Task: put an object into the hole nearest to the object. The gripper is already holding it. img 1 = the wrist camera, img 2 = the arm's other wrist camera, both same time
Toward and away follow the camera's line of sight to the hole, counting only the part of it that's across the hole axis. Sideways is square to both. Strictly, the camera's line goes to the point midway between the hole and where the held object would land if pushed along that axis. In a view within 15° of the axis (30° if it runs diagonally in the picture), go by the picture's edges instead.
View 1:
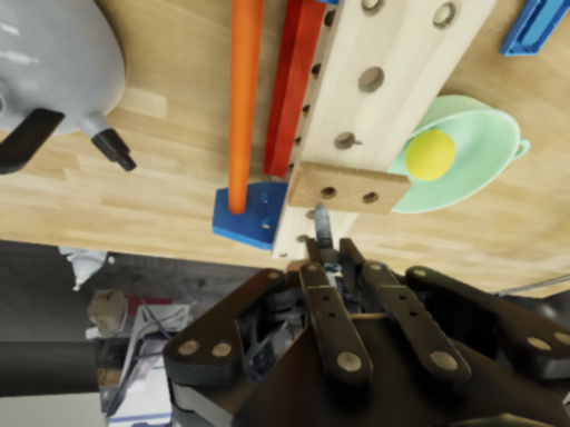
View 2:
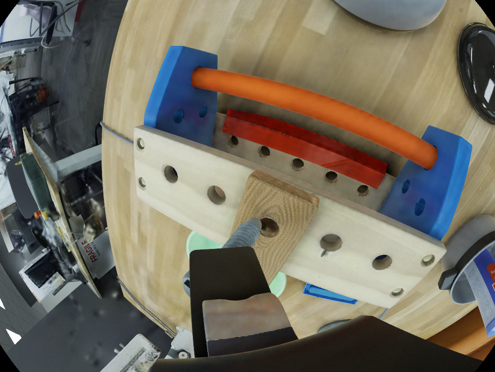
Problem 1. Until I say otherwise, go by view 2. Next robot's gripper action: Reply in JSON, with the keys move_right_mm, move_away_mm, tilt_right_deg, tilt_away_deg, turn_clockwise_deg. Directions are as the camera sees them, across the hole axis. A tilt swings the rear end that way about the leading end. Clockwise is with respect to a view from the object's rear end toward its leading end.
{"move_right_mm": 7.4, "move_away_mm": 4.6, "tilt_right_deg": 1, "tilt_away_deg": 3, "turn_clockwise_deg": 0}
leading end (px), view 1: (320, 206)
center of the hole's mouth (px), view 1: (328, 193)
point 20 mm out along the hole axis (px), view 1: (333, 214)
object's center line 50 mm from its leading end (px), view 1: (327, 266)
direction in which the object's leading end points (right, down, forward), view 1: [-0.01, -0.79, 0.62]
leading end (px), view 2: (254, 223)
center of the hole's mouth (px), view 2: (267, 227)
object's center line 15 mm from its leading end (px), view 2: (243, 238)
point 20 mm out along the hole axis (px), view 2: (255, 250)
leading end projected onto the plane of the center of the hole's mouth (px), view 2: (259, 216)
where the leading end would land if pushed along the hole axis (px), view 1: (318, 198)
